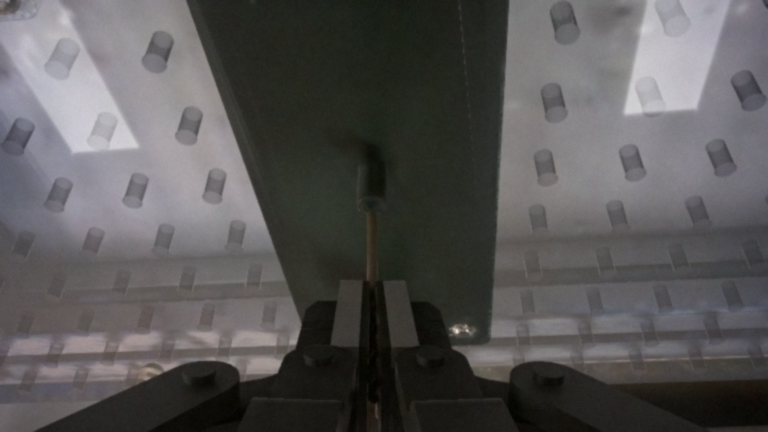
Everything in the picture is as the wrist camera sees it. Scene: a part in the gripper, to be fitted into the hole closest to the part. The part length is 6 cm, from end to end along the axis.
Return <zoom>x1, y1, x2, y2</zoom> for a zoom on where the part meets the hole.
<zoom>280, 180, 450, 350</zoom>
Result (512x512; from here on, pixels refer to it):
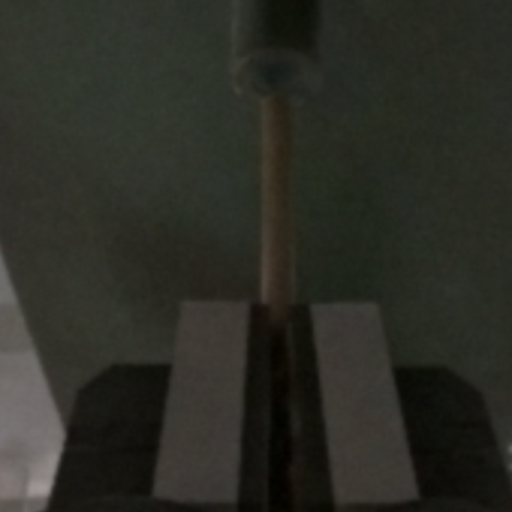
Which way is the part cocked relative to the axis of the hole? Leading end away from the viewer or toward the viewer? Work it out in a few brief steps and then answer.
Leading end at (276, 102)
30 mm back along its center line: (278, 342)
If it were straight, that would be at (268, 399)
The difference has a component of 48.0 px toward the viewer
At about 7.12 px/mm, that's 48.0 / 7.12 = 6.7 mm
Its tail end leans asin(6.7 / 30) = 13° that way, so its leading end points away from the viewer
So: away
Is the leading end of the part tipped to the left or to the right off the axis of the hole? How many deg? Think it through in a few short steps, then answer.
Leading end at (276, 102)
30 mm back along its center line: (278, 342)
If it were straight, that would be at (268, 399)
The difference has a component of 8.4 px to the right
At about 13.12 px/mm, that's 8.4 / 13.12 = 0.6 mm
Its tail end leans asin(0.6 / 30) = 1° that way, so its leading end points to the left
So: left, 1°
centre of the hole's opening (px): (276, 81)
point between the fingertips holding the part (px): (280, 460)
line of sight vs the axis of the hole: 49°
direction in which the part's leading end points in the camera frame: [-0.02, -0.60, 0.80]
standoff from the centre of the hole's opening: 2.6 mm
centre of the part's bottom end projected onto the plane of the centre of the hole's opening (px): (277, 80)
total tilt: 13°
